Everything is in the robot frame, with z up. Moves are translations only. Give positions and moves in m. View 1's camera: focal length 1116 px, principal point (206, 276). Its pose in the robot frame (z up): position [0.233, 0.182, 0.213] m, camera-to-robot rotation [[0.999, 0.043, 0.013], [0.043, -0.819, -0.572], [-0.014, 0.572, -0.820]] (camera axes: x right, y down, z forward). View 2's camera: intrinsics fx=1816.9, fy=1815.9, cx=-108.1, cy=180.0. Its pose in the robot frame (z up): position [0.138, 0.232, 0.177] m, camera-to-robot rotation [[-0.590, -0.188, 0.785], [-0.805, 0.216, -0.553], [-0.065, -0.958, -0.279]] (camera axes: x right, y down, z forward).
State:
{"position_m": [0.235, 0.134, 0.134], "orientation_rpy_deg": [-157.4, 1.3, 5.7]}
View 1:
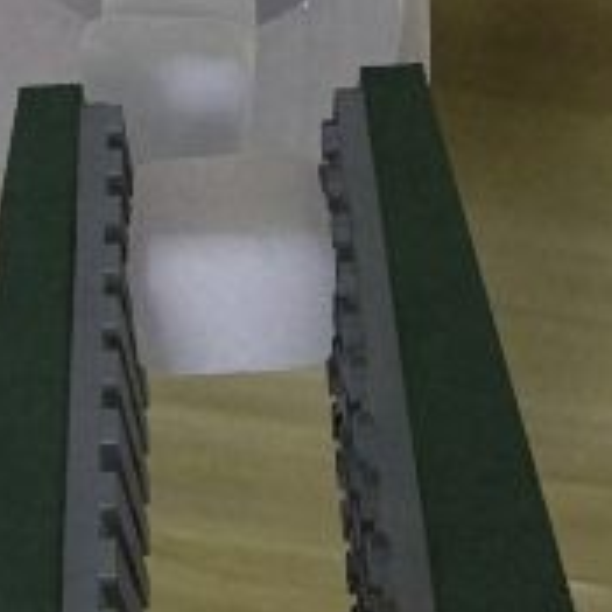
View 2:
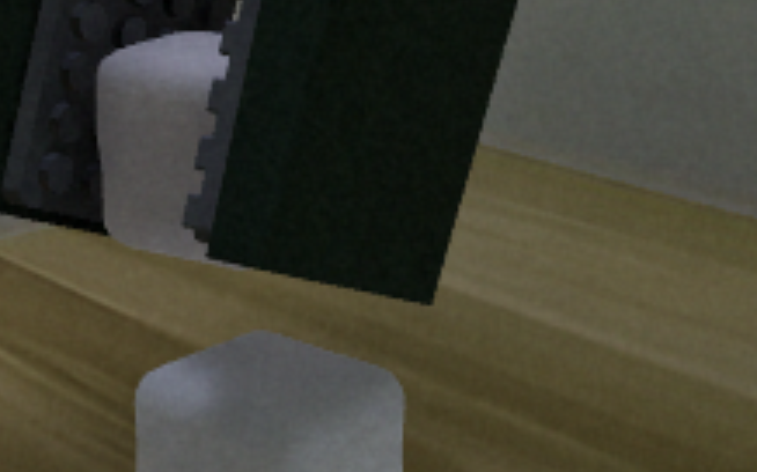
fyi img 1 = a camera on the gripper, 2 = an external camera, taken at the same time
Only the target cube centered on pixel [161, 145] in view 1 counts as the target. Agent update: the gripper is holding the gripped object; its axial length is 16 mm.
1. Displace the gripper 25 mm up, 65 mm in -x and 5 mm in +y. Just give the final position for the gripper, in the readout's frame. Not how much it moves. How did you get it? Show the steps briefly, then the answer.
Now at [0.235, 0.134, 0.134]
Move by [-0.065, 0.005, 0.025]
x: 0.235 - 0.065 = 0.170
y: 0.134 + 0.005 = 0.139
z: 0.134 + 0.025 = 0.159
Answer: [0.170, 0.139, 0.159]

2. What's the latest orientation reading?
[-157.4, 1.3, 5.7]
